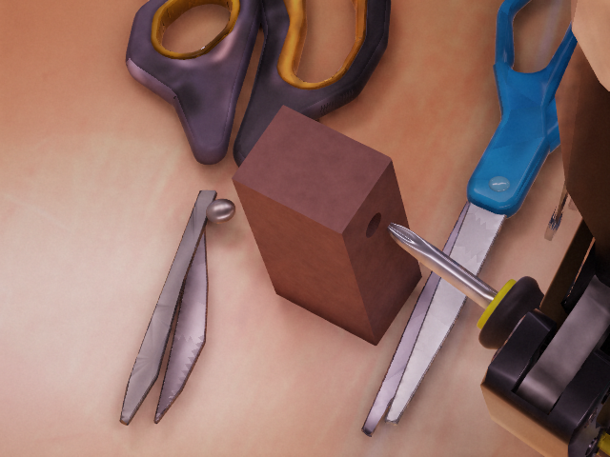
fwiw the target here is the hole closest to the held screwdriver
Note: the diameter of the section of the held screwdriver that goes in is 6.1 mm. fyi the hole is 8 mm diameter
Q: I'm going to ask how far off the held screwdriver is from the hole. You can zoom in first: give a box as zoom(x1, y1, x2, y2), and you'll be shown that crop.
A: zoom(320, 150, 490, 320)
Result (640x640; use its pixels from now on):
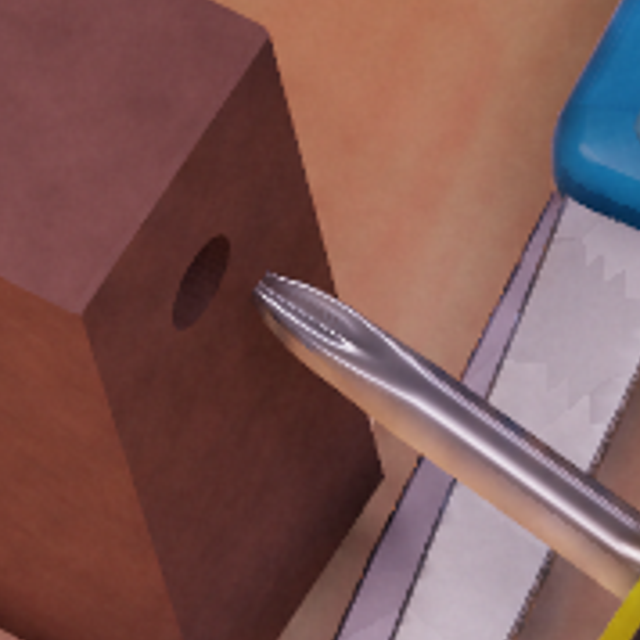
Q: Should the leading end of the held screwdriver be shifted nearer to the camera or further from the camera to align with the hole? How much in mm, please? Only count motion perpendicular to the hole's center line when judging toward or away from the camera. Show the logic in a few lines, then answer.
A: Leading end at (258, 285), hole at (200, 282)
Gap along the axis ≈ 2.7 mm
Pushed straight in, it lands at (228, 270)
Its miss has a component of 19.3 px further from the camera
Scale that way ≈ 4.52 px/mm
Offset = 19.3 / 4.52 = 4.3 mm
Answer: nearer, 4.3 mm
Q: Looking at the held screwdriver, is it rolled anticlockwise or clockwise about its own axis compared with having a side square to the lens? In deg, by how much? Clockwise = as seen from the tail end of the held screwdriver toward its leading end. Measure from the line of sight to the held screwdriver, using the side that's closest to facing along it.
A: clockwise, 18 degrees
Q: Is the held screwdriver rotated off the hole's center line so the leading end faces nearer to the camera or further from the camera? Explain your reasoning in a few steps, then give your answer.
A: If it were straight, the held screwdriver would be seen about 70° from end-on
It's seen about 83° from end-on
Its tail end leans 83 - 70 = 13° further from the camera, so its leading end points nearer to the camera
Answer: nearer
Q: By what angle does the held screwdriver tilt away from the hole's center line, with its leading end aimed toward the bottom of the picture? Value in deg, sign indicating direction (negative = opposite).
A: -10
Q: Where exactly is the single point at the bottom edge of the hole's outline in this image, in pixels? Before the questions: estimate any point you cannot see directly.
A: (177, 330)
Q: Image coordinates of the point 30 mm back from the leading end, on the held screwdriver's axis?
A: (580, 521)
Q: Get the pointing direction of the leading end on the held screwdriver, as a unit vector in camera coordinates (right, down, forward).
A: [-0.80, -0.59, 0.14]
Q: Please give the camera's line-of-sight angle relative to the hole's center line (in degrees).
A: 70 degrees
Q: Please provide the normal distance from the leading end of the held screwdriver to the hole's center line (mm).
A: 4.6 mm
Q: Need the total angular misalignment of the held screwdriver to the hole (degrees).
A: 16 degrees
